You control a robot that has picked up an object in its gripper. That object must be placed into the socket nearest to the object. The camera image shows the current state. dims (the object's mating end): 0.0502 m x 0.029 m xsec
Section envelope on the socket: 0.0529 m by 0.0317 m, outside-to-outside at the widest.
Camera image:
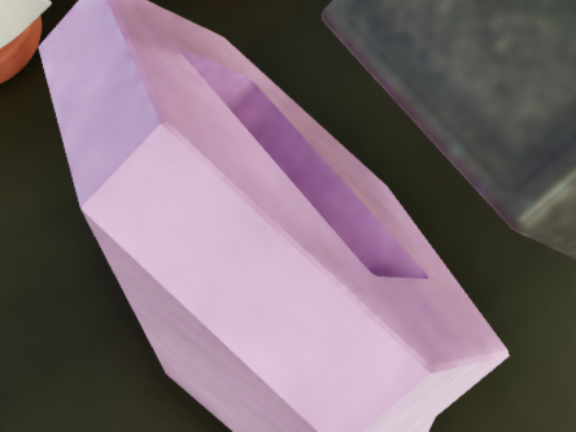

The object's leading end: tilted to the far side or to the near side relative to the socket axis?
far side
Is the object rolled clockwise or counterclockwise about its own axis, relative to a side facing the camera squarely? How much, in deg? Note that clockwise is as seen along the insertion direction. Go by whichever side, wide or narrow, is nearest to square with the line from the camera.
clockwise, 29 degrees
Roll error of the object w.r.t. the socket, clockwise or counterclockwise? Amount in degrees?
clockwise, 13 degrees
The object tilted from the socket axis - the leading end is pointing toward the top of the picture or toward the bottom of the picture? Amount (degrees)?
down, 1 degree
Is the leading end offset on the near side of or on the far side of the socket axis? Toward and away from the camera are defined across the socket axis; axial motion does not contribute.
near side
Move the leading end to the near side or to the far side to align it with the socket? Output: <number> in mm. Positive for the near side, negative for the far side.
-10.3
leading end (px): (446, 137)
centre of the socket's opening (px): (301, 161)
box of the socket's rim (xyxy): [174, 45, 431, 279]
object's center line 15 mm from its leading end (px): (517, 69)
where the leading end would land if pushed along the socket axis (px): (349, 227)
